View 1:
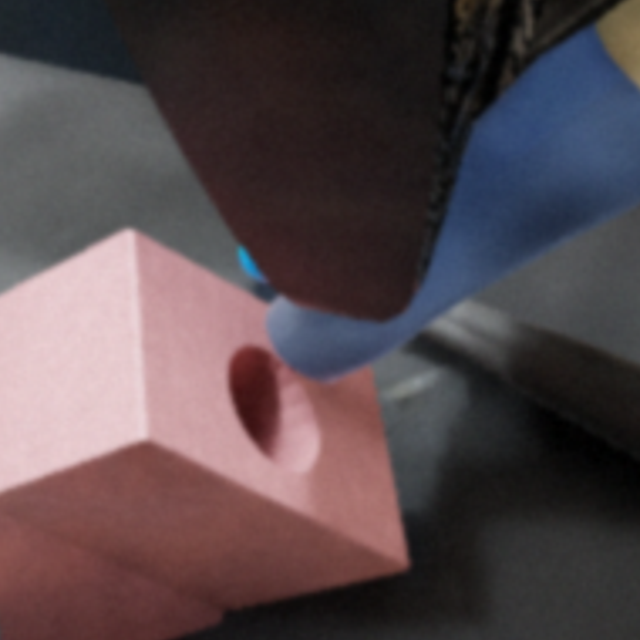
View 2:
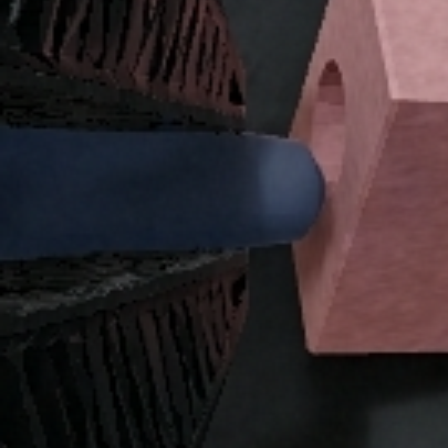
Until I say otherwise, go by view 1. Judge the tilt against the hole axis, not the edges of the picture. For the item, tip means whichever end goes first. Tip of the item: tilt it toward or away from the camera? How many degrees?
Toward, 2.8°

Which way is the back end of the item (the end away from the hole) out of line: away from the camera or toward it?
Toward it

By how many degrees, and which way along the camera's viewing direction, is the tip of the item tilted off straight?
2.8° away from the camera

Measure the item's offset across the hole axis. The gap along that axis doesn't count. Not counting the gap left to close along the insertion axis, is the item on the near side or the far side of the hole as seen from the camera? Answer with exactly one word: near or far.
far

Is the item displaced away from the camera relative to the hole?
Yes

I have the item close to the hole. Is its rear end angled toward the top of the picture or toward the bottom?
Top

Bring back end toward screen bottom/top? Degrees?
Toward screen bottom, 12.2°

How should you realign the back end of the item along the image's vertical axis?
Tilt it down

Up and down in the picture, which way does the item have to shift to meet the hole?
Down

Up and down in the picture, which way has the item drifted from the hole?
Up

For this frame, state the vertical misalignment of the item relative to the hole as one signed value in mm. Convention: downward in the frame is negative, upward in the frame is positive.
+4.4 mm
